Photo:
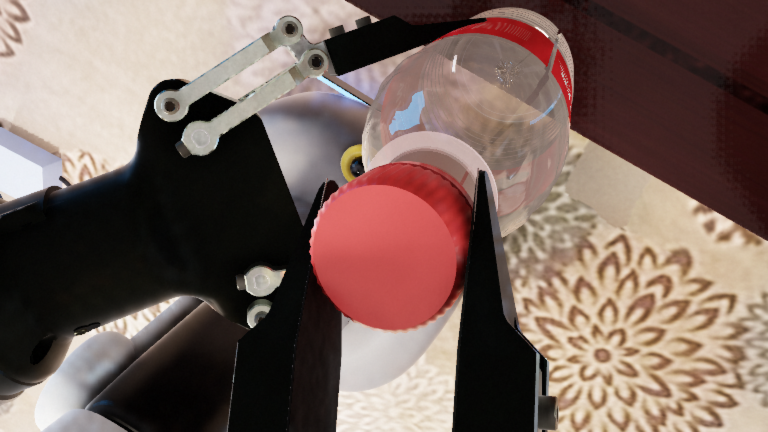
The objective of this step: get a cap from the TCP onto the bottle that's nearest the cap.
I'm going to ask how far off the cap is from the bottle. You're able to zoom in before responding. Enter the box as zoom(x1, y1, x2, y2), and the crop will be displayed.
zoom(240, 70, 570, 400)
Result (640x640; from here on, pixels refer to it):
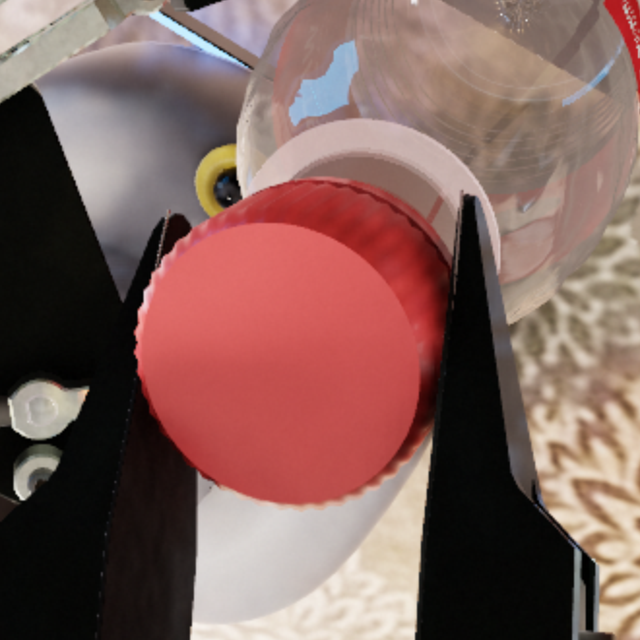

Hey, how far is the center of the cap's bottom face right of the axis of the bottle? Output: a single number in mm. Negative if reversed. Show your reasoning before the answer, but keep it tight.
Leading end at (327, 319), bottle at (363, 252)
Gap along the axis ≈ 20.9 mm
Pushed straight on, it lands at (370, 252)
Its miss has a component of 6.3 px right
Scale that way ≈ 8.14 px/mm
Offset = 6.3 / 8.14 = 0.8 mm
Answer: 0.8

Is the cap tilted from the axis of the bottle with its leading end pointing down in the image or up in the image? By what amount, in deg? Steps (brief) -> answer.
Leading end at (327, 319)
10 mm back along its center line: (299, 344)
If it were straight, that would be at (302, 358)
The difference has a component of 12.8 px up in the image
At about 9.18 px/mm, that's 12.8 / 9.18 = 1.4 mm
Its rear end leans asin(1.4 / 10) = 8° that way, so its leading end points down in the image
Answer: 8° down

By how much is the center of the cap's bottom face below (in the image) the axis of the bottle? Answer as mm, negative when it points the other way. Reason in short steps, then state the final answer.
Leading end at (327, 319), bottle at (363, 252)
Gap along the axis ≈ 20.9 mm
Pushed straight on, it lands at (370, 252)
Its miss has a component of 1.3 px up in the image
Scale that way ≈ 7.75 px/mm
Offset = 1.3 / 7.75 = 0.2 mm
Answer: -0.2
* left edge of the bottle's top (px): (235, 239)
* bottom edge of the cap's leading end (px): (320, 453)
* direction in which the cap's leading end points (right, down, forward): [0.31, -0.23, 0.92]
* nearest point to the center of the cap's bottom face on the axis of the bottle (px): (320, 319)
